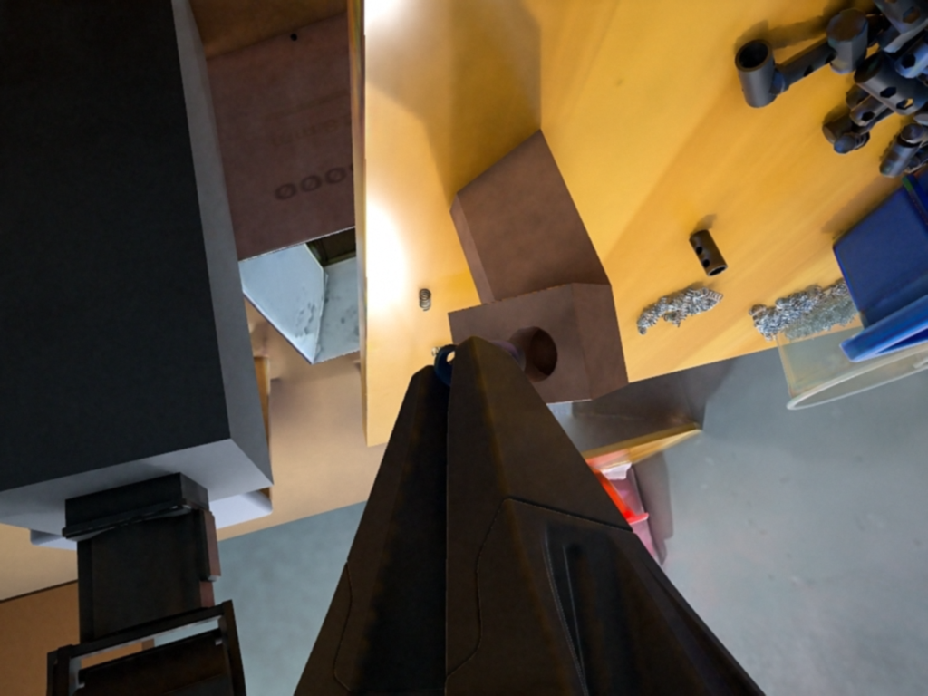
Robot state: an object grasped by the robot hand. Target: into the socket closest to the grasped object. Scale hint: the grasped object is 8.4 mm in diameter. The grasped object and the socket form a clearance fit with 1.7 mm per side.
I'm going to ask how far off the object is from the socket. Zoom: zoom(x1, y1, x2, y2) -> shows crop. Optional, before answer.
zoom(430, 260, 600, 430)
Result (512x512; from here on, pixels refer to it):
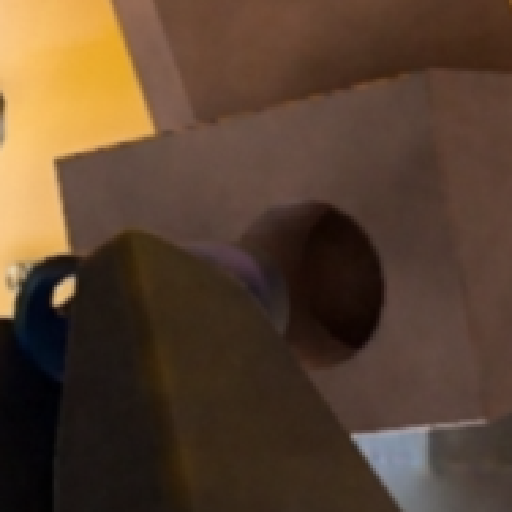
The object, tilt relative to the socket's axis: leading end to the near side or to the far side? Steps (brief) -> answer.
Leading end at (239, 302)
10 mm back along its center line: (149, 314)
If it were straight, that would be at (160, 317)
The difference has a component of 11.0 px to the far side
At about 13.42 px/mm, that's 11.0 / 13.42 = 0.8 mm
Its back end leans asin(0.8 / 10) = 5° that way, so its leading end points to the near side
So: near side
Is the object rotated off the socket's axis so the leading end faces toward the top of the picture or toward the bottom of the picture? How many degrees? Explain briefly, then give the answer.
Leading end at (239, 302)
10 mm back along its center line: (149, 314)
If it were straight, that would be at (160, 317)
The difference has a component of 4.5 px toward the top of the picture
At about 16.09 px/mm, that's 4.5 / 16.09 = 0.3 mm
Its back end leans asin(0.3 / 10) = 2° that way, so its leading end points toward the bottom of the picture
So: 2° down
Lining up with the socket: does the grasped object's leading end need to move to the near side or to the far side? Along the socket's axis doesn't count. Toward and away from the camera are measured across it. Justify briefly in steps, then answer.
Leading end at (239, 302), socket at (305, 285)
Gap along the axis ≈ 4.9 mm
Pushed straight in, it lands at (273, 295)
Its miss has a component of 32.8 px to the far side
Scale that way ≈ 12.77 px/mm
Offset = 32.8 / 12.77 = 2.6 mm
So: near side
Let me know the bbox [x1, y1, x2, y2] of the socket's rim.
[230, 199, 384, 371]
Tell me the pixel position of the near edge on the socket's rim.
(382, 270)
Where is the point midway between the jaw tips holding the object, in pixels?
(98, 318)
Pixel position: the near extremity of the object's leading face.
(291, 292)
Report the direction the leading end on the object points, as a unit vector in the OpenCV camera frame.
[0.63, -0.06, 0.77]
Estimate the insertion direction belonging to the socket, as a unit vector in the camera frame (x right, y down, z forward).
[0.56, -0.08, 0.82]
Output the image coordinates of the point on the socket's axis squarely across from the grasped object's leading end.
(271, 291)
